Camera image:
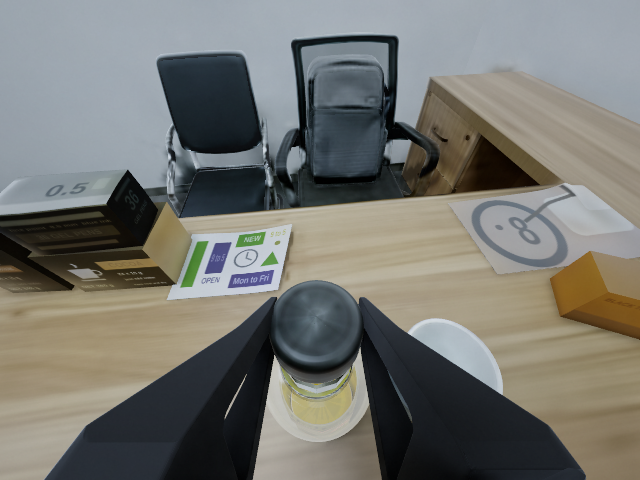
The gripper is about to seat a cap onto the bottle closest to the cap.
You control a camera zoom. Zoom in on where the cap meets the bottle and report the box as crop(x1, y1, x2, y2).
crop(220, 280, 410, 470)
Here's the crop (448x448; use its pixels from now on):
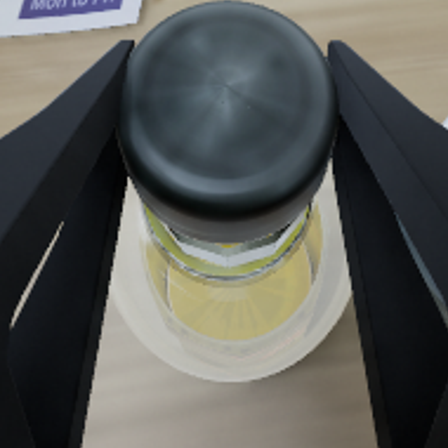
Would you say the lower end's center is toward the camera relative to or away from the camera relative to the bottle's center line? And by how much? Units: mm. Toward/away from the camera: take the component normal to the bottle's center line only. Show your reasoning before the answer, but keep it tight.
Lower end at (227,128), bottle at (228,153)
Gap along the axis ≈ 3.6 mm
Pushed straight on, it lands at (227,133)
Its miss has a component of 19.2 px away from the camera
Scale that way ≈ 5.06 px/mm
Offset = 19.2 / 5.06 = 3.8 mm
Answer: 3.8 mm away
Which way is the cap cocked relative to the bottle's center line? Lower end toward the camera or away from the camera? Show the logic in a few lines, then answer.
If it were straight, the cap would be seen about 18° from end-on
It's seen about 23° from end-on
Its rear end leans 23 - 18 = 5° away from the camera, so its lower end points toward the camera
Answer: Toward
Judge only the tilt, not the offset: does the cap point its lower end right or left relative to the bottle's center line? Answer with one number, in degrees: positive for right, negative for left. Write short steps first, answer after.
Lower end at (227,128)
10 mm back along its center line: (227,106)
If it were straight, that would be at (226,110)
The difference has a component of 1.4 px right
At about 5.28 px/mm, that's 1.4 / 5.28 = 0.3 mm
Its rear end leans asin(0.3 / 10) = 2° that way, so its lower end points left
Answer: -2
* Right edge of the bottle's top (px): (315,144)
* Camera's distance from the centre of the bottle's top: 12.3 cm
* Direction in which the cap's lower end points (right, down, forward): [0.00, 0.71, 0.71]
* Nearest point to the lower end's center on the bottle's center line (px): (228,147)
